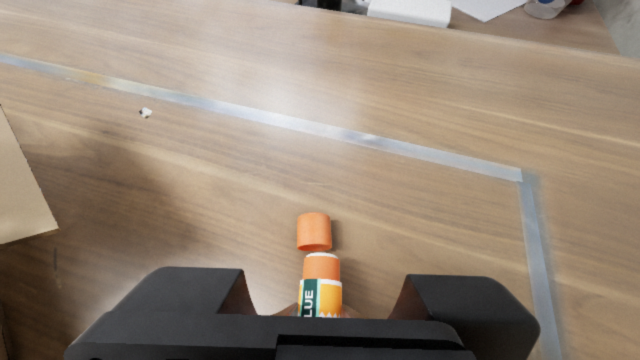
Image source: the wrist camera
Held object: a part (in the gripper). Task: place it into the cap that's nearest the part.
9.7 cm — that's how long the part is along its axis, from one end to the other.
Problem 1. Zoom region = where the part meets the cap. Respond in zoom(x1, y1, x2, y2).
zoom(290, 220, 400, 330)
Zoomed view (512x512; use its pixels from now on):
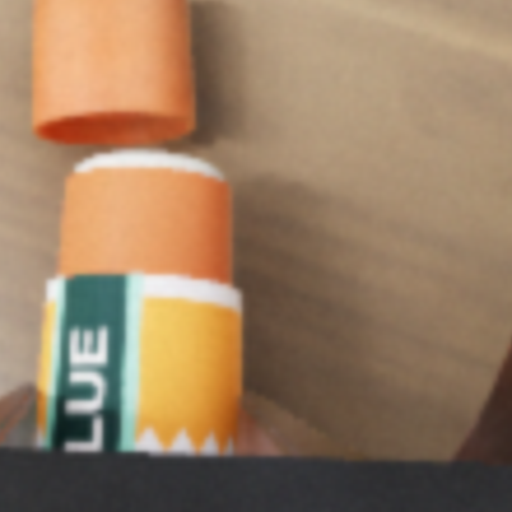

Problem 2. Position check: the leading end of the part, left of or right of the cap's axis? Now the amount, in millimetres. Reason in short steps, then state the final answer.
Leading end at [148, 170], cap at [114, 130]
Gap along the axis ≈ 9.0 mm
Pushed straight in, it lands at [146, 110]
Its miss has a component of 32.6 px right
Scale that way ≈ 6.18 px/mm
Offset = 32.6 / 6.18 = 5.3 mm
Answer: Right, 5.3 mm

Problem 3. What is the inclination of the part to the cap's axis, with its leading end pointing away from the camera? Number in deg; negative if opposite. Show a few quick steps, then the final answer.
If it were straight, the part would be seen about 80° from end-on
It's seen about 76° from end-on
Its rear end leans 80 - 76 = 4° closer to the camera, so its leading end points farther from the camera
Answer: 4

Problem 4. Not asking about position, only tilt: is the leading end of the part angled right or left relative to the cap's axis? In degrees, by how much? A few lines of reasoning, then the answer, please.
Leading end at [148, 170]
30 mm back along its center line: [139, 397]
If it were straight, that would be at [157, 397]
The difference has a component of 18.0 px left
At about 7.31 px/mm, that's 18.0 / 7.31 = 2.5 mm
Its rear end leans asin(2.5 / 30) = 5° that way, so its leading end points right
Answer: Right, 5 degrees

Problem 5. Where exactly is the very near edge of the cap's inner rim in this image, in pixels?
[112, 113]

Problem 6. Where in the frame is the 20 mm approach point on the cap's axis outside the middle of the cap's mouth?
[117, 259]

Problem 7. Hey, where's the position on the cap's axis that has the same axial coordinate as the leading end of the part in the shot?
[115, 186]

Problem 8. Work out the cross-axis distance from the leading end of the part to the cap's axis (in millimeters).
14.7 mm

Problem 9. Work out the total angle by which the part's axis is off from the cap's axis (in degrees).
7 degrees
